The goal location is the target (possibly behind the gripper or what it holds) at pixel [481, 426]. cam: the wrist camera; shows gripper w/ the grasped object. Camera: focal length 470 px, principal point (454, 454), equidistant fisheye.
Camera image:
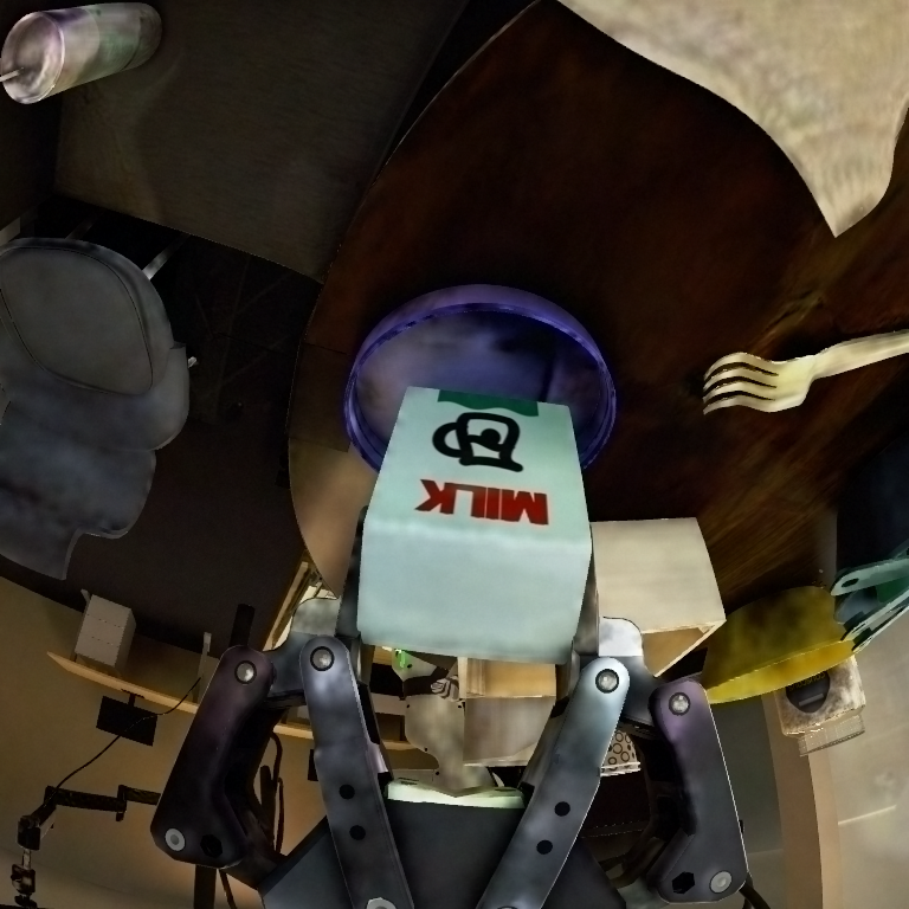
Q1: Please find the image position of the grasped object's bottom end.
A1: (481, 454)

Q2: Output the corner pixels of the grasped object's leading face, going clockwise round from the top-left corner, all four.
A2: (408, 384), (572, 404), (540, 511), (405, 496)

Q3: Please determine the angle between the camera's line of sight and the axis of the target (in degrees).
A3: 45 deg

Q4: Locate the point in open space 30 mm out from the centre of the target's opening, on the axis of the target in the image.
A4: (484, 496)

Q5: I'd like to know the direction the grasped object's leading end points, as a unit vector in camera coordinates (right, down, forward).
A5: [0.08, -0.65, 0.75]

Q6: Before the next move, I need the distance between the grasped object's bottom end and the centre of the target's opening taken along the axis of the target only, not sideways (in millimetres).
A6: 8.6 mm

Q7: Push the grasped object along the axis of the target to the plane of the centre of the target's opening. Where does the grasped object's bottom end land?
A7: (480, 436)

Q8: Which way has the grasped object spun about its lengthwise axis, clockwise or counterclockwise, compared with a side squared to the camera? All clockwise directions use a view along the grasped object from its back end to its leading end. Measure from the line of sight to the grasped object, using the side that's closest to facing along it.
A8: Clockwise

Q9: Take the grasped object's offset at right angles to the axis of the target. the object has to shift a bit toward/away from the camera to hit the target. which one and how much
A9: toward, 5.1 mm

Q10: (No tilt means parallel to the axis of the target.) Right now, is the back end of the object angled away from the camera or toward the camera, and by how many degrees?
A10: Toward the camera, 8 degrees

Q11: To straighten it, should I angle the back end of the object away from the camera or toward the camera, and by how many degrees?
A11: Away from the camera, 8 degrees

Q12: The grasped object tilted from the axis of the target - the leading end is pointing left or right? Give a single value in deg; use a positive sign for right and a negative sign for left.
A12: 4

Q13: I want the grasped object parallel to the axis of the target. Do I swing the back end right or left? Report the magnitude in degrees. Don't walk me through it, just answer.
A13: Right, 4 deg
